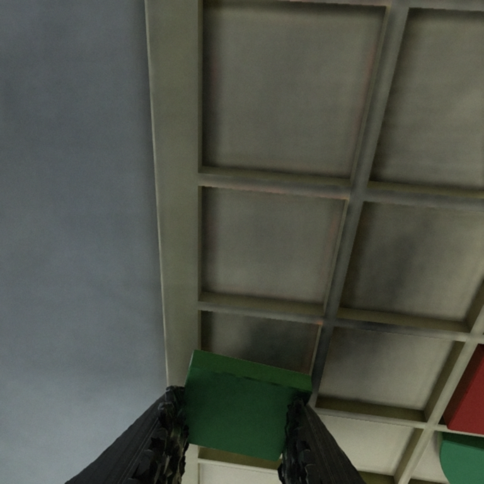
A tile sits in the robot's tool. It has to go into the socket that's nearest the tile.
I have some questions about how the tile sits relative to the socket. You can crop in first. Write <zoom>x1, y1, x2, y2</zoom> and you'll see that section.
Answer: <zoom>160, 220, 410, 470</zoom>
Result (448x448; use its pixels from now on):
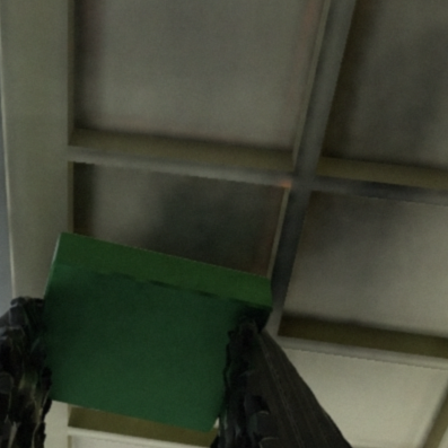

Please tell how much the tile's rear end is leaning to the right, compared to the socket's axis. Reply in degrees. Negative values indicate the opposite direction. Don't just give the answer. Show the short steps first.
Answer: Leading end at (141, 321)
10 mm back along its center line: (135, 394)
If it were straight, that would be at (130, 394)
The difference has a component of 5.2 px to the right
At about 8.65 px/mm, that's 5.2 / 8.65 = 0.6 mm
Its rear end leans asin(0.6 / 10) = 3° that way, so its leading end points to the left
Answer: 3

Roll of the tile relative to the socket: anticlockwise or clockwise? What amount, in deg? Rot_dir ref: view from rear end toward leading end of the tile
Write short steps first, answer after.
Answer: Across its leading end, its midline runs from (42, 300) to (239, 343)
Matched to the socket, that would run from (40, 312) to (243, 331)
So it's rolled about 11° clockwise
Answer: 11° clockwise

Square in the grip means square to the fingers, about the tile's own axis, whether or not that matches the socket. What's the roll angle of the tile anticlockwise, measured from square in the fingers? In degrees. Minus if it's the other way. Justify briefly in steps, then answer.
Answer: Across its leading end, its midline runs from (42, 300) to (239, 343)
Square in the fingers, that would run from (40, 312) to (243, 331)
So it's rolled about 11° clockwise
Answer: -11

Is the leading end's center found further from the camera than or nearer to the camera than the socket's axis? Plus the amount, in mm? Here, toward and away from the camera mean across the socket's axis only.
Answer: 5.6 mm further

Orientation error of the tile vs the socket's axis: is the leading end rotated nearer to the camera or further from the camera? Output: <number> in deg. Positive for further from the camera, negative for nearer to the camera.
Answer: 1

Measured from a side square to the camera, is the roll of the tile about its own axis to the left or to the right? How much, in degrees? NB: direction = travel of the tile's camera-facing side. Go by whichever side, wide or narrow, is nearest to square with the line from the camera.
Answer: 10° right

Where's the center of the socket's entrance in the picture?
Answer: (169, 252)

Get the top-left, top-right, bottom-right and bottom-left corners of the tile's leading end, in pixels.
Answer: (60, 228), (272, 276), (210, 401), (26, 361)

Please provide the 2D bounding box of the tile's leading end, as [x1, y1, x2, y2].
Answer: [26, 228, 272, 401]

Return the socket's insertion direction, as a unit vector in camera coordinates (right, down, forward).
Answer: [0.13, -0.51, 0.85]

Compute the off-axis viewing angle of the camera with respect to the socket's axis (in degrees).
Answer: 48

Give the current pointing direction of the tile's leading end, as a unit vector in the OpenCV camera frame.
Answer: [0.07, -0.51, 0.86]

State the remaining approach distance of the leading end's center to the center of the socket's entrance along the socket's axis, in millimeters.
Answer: 7.0 mm

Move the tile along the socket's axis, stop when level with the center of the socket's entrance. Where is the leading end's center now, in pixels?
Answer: (148, 278)
